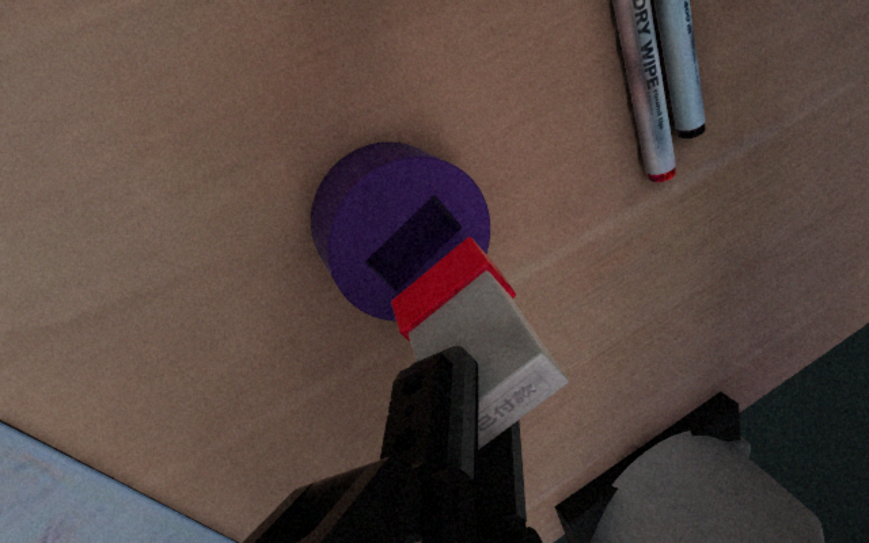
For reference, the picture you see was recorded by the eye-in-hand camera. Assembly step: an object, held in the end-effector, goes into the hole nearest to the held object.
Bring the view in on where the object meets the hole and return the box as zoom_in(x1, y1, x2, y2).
zoom_in(280, 90, 630, 440)
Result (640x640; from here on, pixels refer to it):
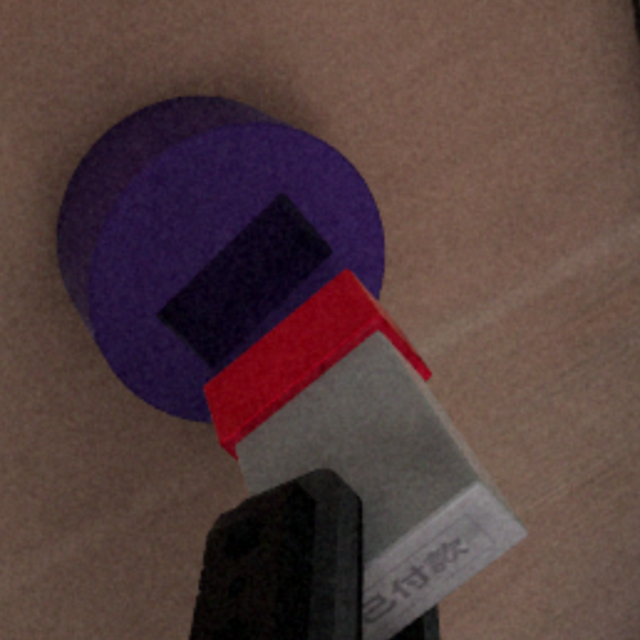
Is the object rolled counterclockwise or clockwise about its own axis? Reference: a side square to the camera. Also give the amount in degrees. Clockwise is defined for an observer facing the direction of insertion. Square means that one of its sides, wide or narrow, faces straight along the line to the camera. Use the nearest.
counterclockwise, 16°
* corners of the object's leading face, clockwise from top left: (201, 386), (346, 265), (397, 324), (257, 437)
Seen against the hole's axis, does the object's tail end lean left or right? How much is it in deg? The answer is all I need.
left, 10°
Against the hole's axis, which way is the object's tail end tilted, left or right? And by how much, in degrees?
left, 10°
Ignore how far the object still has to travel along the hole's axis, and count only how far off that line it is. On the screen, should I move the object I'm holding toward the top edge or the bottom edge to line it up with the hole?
top
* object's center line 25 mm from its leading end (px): (333, 422)
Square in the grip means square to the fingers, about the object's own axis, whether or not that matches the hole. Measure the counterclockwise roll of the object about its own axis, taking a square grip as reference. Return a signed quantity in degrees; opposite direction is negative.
1
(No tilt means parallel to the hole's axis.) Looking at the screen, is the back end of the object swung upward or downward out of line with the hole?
downward
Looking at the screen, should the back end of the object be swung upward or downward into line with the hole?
upward
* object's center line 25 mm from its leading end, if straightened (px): (356, 409)
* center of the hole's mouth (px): (246, 282)
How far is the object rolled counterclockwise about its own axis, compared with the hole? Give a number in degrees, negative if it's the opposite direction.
1
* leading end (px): (300, 355)
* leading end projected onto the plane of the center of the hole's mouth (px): (239, 296)
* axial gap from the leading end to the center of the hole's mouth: 34.9 mm
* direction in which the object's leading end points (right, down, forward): [-0.22, -0.47, 0.85]
